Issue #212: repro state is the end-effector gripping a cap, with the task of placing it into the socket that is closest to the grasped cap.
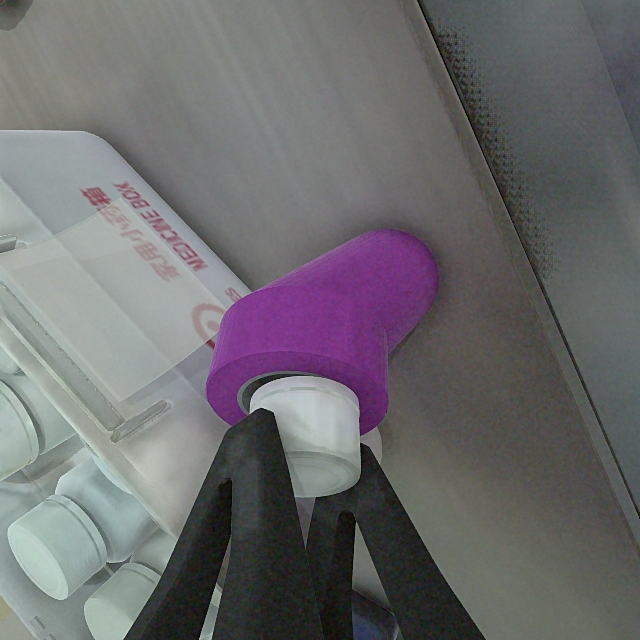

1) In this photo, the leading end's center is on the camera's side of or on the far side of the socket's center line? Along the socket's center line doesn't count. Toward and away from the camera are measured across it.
Camera's side

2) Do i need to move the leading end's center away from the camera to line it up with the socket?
Yes

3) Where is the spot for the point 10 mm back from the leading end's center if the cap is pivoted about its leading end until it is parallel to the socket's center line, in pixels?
(301, 443)

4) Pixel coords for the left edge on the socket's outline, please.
(241, 399)

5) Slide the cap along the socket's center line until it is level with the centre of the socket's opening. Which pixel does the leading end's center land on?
(305, 401)

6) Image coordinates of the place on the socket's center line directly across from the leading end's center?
(296, 409)

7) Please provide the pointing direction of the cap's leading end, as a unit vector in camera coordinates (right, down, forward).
[0.00, -0.77, 0.64]

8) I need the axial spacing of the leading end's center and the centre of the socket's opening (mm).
1

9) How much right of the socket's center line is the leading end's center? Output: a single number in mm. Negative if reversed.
2

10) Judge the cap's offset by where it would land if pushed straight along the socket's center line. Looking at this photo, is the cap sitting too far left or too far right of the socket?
It's sitting too far right.

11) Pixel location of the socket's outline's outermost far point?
(294, 430)

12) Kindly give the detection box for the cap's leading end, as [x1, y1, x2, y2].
[250, 375, 358, 431]

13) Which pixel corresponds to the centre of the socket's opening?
(296, 404)

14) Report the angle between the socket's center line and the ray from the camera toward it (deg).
59.7

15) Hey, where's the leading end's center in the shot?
(304, 405)

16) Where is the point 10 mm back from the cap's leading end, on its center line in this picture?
(303, 444)
